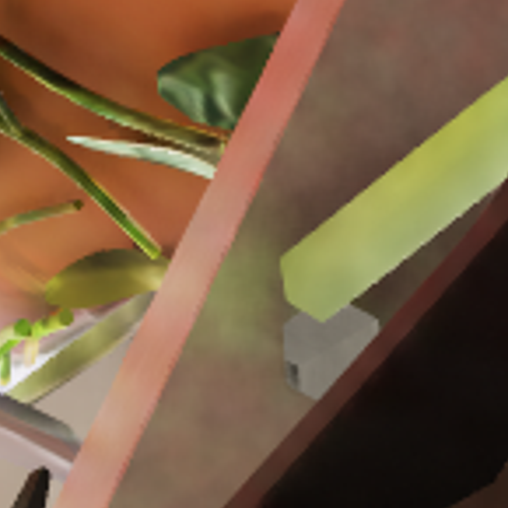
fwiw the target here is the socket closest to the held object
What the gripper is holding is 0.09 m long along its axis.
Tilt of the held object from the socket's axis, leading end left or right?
Left
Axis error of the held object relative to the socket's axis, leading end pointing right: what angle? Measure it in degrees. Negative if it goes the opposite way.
-14
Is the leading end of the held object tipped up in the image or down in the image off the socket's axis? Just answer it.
Down
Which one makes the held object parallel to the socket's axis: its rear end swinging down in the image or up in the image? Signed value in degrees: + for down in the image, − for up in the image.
+12
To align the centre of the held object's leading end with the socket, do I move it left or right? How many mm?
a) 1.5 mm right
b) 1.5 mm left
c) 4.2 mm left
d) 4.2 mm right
d
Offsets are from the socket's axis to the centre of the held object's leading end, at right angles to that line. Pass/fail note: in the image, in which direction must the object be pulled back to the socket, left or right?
Right
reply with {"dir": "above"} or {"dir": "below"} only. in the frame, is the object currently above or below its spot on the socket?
{"dir": "above"}
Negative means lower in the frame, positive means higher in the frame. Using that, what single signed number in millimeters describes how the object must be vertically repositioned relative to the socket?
-4.8 mm
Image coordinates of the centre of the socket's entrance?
[333, 351]
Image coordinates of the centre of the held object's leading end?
[314, 280]
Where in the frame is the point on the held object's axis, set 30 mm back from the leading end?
[501, 142]
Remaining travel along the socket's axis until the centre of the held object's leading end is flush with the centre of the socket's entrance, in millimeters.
6.6 mm
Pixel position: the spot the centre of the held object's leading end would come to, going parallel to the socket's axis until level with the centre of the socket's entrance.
[293, 295]
